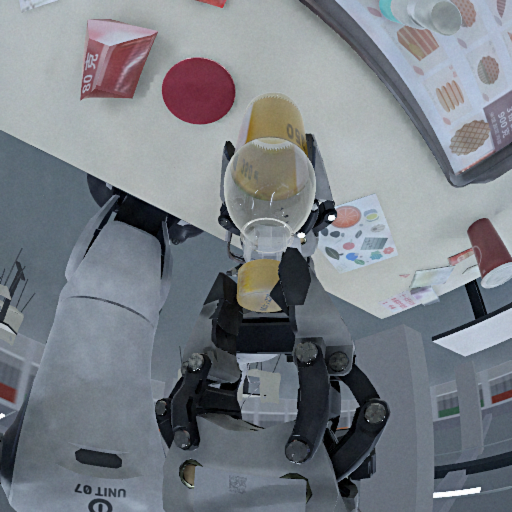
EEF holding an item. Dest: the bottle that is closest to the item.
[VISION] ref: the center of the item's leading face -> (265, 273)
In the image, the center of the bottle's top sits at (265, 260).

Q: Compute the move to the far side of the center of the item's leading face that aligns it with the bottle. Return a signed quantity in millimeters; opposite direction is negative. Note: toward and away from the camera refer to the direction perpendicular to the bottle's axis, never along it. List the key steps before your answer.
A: Leading end at (265, 273), bottle at (265, 260)
Gap along the axis ≈ 5.4 mm
Pushed straight on, it lands at (265, 264)
Its miss has a component of 4.4 px to the far side
Scale that way ≈ 1.02 px/mm
Offset = 4.4 / 1.02 = 4.3 mm
Answer: -4.3
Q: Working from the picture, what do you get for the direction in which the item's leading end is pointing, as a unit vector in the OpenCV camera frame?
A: [0.03, -0.83, 0.55]
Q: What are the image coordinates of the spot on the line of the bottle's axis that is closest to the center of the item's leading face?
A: (265, 269)
